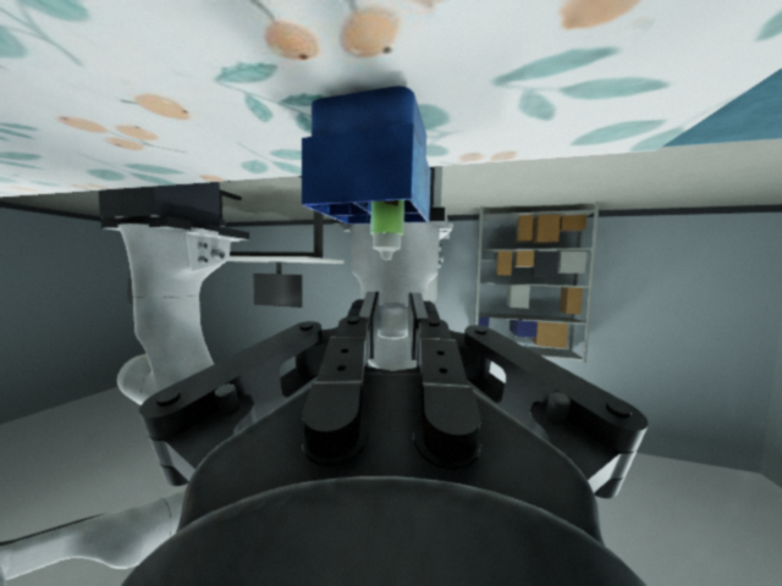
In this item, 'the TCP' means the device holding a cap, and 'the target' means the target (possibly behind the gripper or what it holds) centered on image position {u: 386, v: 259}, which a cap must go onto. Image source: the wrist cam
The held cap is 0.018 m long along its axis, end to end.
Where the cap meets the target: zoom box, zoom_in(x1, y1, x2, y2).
zoom_in(330, 250, 460, 380)
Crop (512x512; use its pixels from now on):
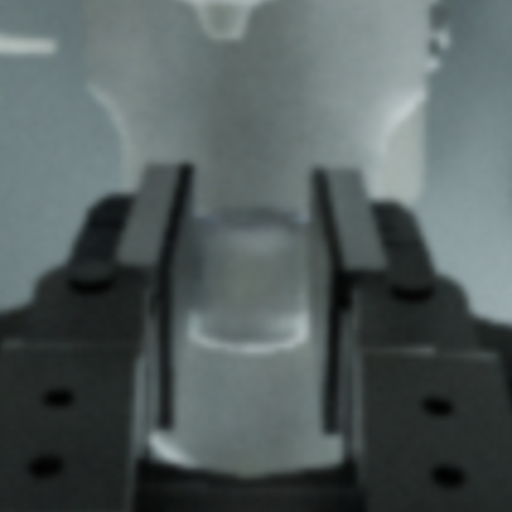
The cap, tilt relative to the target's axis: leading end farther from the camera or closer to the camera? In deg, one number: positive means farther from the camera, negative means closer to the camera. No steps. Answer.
-1
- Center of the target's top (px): (223, 37)
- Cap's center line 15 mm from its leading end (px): (248, 314)
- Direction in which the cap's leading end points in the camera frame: [0.02, -1.00, -0.09]
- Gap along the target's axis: 26 mm
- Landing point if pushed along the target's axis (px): (255, 40)
